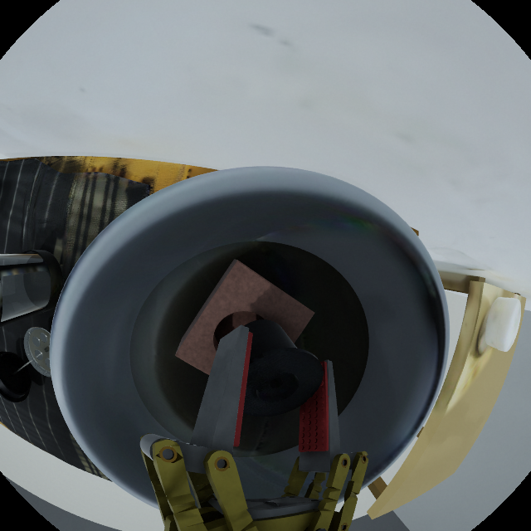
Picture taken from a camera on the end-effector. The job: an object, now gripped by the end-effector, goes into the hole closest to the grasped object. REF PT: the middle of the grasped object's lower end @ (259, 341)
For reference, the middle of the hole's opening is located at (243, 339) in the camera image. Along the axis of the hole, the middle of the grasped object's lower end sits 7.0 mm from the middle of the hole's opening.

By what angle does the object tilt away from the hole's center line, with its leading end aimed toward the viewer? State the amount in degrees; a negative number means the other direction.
15
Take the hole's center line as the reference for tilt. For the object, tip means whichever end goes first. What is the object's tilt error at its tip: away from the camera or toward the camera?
The tip is off by 15° toward the camera.
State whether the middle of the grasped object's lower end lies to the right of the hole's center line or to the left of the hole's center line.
Right
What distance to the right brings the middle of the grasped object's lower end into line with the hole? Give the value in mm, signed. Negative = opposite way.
-10.2
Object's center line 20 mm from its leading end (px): (266, 360)
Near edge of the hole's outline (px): (232, 313)
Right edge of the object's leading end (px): (284, 332)
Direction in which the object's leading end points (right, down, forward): [-0.24, -0.30, 0.92]
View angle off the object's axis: 39°
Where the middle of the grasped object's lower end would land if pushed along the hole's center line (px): (257, 338)
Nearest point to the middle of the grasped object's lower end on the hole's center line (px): (244, 343)
